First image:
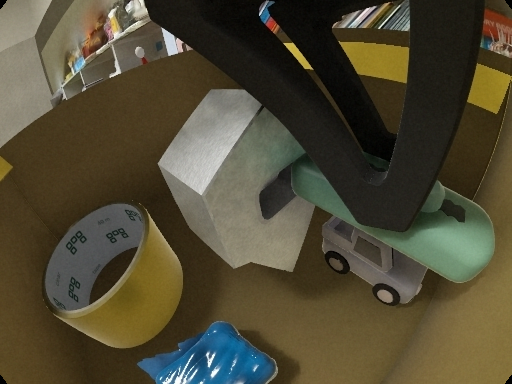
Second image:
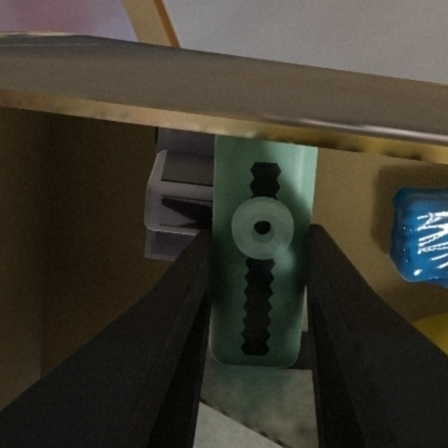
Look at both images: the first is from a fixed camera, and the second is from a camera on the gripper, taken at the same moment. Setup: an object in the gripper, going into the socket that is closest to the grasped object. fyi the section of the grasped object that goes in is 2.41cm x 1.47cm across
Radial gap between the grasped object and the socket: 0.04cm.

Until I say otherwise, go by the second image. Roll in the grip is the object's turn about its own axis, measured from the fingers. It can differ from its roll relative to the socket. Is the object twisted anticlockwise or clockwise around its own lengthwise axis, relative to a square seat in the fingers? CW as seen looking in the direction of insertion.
Anticlockwise

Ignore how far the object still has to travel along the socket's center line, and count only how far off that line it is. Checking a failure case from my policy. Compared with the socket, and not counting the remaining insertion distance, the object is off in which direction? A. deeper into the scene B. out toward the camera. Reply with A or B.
B

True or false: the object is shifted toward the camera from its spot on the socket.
True

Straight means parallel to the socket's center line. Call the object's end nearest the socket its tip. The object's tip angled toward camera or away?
toward

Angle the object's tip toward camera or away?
away

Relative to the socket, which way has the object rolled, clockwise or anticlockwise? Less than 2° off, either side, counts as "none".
none
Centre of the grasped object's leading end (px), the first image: (305, 162)
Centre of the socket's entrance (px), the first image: (285, 187)
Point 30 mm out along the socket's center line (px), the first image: (366, 224)
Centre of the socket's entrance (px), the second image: (293, 349)
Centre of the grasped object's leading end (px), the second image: (253, 355)
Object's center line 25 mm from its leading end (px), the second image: (258, 270)
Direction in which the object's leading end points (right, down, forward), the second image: [-0.05, 0.98, 0.19]
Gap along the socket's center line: 1 mm
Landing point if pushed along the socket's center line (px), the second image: (253, 357)
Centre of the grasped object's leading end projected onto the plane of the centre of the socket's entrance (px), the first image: (304, 162)

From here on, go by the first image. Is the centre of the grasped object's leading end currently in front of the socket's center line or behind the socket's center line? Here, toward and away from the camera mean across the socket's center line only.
Behind

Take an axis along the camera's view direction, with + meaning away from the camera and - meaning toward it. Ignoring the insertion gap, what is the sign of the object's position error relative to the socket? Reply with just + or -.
+

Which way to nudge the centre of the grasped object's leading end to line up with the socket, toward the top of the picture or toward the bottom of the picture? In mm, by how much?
Down, 11 mm

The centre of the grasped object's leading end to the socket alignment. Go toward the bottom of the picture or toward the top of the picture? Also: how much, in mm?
Down, 11 mm
